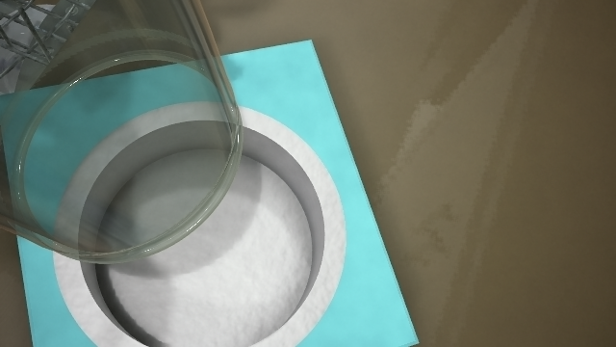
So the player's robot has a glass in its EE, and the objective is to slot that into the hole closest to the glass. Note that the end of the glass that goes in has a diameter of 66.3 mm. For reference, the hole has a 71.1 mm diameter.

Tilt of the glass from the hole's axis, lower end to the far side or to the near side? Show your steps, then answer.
Lower end at (129,150)
50 mm back along its center line: (20,31)
If it were straight, that would be at (91,47)
The difference has a component of 34.0 px to the far side
At about 4.48 px/mm, that's 34.0 / 4.48 = 7.6 mm
Its top leans asin(7.6 / 50) = 9° that way, so its lower end points to the near side
=> Near side
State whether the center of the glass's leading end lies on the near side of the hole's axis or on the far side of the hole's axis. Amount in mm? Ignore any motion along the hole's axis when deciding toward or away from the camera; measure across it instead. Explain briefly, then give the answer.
Lower end at (129,150), hole at (206,229)
Gap along the axis ≈ 15.5 mm
Pushed straight in, it lands at (136,170)
Its miss has a component of 73.3 px to the far side
Scale that way ≈ 3.2 px/mm
Offset = 73.3 / 3.2 = 22.9 mm
=> 22.9 mm to the far side
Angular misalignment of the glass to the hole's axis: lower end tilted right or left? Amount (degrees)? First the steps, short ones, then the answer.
Lower end at (129,150)
50 mm back along its center line: (20,31)
If it were straight, that would be at (91,47)
The difference has a component of 68.6 px left
At about 5.61 px/mm, that's 68.6 / 5.61 = 12.2 mm
Its top leans asin(12.2 / 50) = 14° that way, so its lower end points right
=> 14° right
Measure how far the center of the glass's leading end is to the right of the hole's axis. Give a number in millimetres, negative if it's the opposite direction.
-15.5
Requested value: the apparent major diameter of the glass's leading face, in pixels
241
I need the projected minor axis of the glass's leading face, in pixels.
194
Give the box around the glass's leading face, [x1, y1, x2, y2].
[17, 54, 244, 264]
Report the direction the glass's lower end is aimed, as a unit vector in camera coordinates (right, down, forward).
[0.12, 0.42, 0.90]
